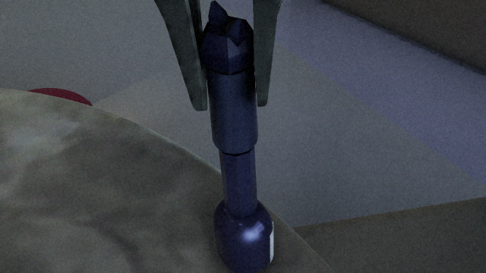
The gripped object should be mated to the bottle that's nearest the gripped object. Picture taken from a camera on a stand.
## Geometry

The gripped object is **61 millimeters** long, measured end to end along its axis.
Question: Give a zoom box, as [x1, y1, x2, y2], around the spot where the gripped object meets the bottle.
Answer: [150, 10, 330, 190]
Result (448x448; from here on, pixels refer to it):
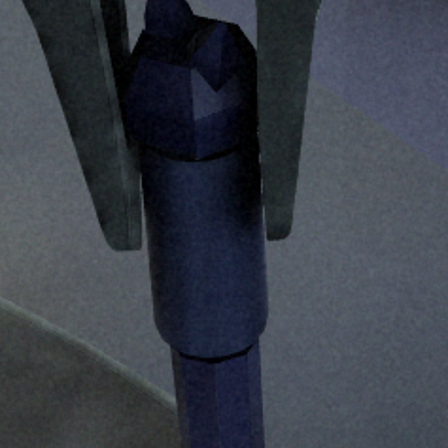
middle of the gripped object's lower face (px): x=211, y=316
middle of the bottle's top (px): x=214, y=337
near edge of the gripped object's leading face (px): x=214, y=358
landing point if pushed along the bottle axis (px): x=212, y=326
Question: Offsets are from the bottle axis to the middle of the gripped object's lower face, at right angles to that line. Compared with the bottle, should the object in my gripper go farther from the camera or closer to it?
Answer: It should go closer to the camera.
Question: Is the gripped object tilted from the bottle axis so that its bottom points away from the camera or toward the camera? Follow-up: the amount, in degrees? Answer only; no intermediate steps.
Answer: 9.9° away
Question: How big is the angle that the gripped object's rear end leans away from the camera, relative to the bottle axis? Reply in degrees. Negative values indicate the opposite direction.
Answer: -9.9
